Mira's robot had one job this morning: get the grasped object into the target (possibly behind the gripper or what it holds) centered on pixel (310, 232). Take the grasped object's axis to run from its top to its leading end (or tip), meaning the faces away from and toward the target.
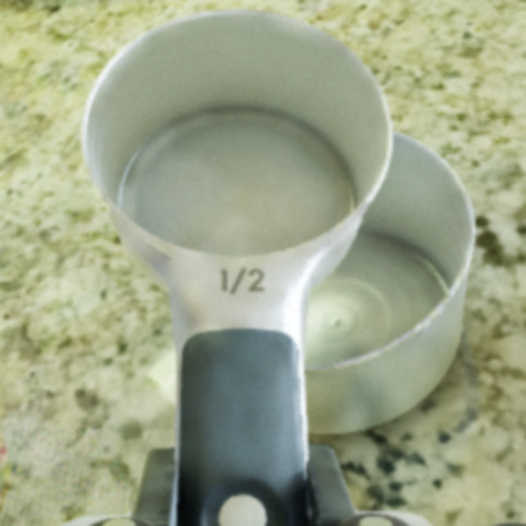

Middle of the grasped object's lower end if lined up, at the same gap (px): (302, 204)
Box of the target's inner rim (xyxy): [164, 124, 469, 366]
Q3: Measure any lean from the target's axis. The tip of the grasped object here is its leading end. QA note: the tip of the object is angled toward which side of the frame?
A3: Left
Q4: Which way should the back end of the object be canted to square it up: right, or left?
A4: It should be canted left.
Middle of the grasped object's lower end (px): (237, 202)
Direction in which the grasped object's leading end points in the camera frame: [-0.02, 0.48, 0.88]
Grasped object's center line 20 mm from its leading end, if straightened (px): (217, 150)
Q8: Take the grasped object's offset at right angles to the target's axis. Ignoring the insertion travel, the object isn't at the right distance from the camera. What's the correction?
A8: Bring it closer to the camera.
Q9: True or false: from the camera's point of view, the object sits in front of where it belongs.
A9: False
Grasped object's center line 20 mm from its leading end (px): (237, 159)
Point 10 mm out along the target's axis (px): (304, 209)
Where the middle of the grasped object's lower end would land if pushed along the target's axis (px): (247, 230)
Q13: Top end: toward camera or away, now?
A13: toward
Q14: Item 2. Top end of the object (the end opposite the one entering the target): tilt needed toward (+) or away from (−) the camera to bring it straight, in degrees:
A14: -13°
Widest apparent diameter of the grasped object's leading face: 242 px
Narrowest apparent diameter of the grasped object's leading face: 206 px
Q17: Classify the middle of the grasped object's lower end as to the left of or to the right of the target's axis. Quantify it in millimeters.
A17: 16.4 mm left
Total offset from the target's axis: 18.4 mm
